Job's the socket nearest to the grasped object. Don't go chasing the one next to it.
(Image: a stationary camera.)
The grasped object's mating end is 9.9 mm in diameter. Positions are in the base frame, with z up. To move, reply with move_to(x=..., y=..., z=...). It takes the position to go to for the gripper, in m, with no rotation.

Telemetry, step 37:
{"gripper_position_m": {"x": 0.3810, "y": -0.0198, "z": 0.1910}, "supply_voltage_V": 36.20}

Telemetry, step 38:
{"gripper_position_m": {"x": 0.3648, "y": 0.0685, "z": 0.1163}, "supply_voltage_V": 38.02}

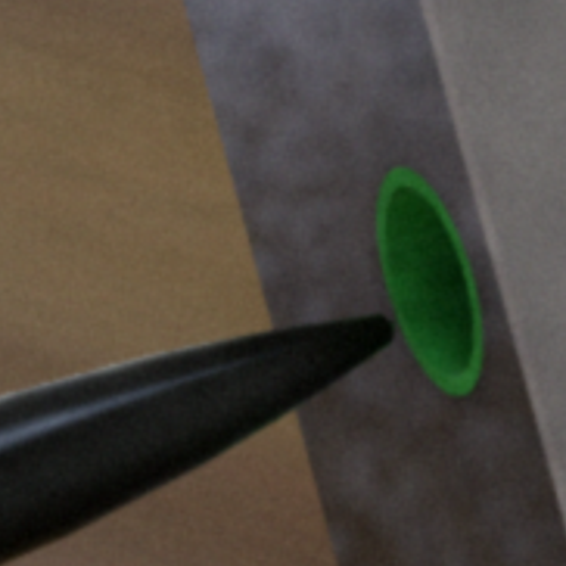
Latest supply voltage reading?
38.02 V
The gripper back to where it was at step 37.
move_to(x=0.3810, y=-0.0198, z=0.1910)
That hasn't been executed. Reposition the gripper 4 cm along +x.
move_to(x=0.4048, y=0.0685, z=0.1163)
